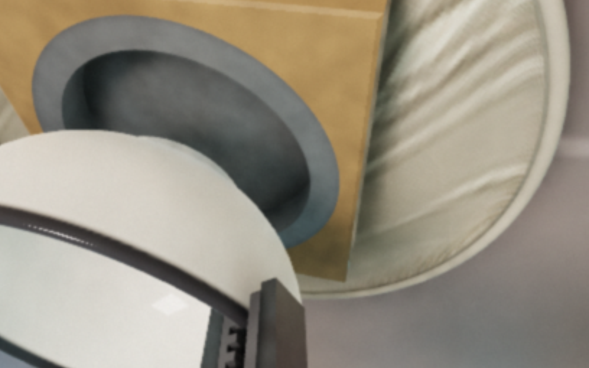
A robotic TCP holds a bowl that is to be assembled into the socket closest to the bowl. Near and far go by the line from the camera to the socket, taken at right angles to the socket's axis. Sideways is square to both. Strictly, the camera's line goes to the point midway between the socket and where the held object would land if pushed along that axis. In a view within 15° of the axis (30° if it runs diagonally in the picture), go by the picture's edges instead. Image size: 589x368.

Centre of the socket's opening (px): (186, 165)
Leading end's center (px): (175, 190)
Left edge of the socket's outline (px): (61, 103)
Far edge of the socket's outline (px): (159, 223)
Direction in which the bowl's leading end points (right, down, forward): [0.25, -0.83, 0.50]
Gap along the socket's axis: 1.4 mm
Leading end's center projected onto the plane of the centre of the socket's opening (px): (177, 187)
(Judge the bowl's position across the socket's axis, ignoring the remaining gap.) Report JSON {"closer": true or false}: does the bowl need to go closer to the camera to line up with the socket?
{"closer": true}
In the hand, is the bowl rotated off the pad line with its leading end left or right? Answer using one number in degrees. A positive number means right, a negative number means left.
14.4
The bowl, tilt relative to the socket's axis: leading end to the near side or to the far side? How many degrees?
1.1° to the far side
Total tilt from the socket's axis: 1.1°
